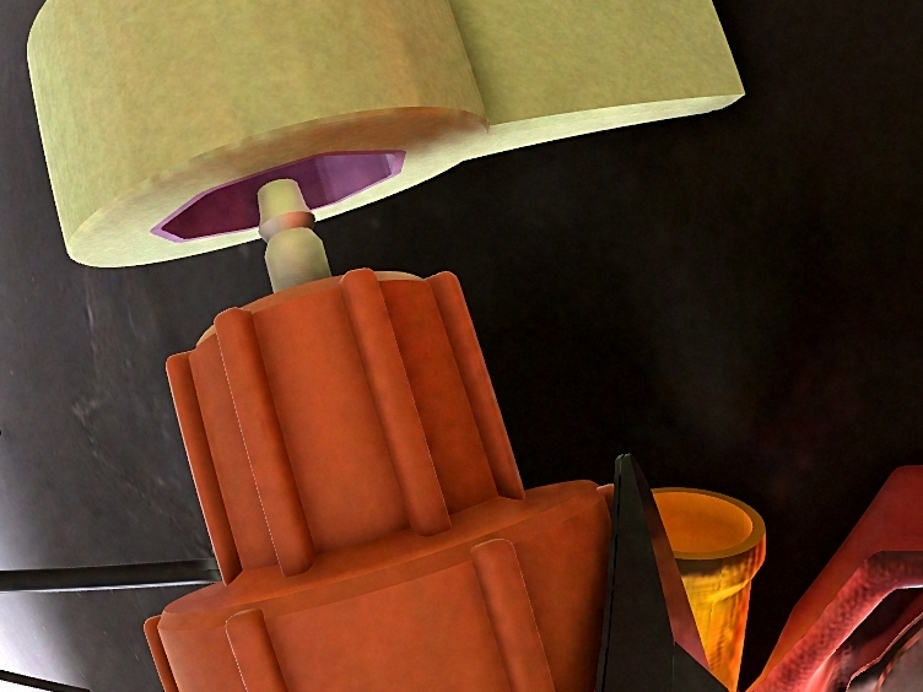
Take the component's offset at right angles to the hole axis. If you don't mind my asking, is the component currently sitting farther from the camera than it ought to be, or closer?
closer
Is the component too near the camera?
Yes
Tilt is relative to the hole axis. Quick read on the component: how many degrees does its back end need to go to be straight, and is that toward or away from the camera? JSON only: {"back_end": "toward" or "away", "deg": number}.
{"back_end": "away", "deg": 14}
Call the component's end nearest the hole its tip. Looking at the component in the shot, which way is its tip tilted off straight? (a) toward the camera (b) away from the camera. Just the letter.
b
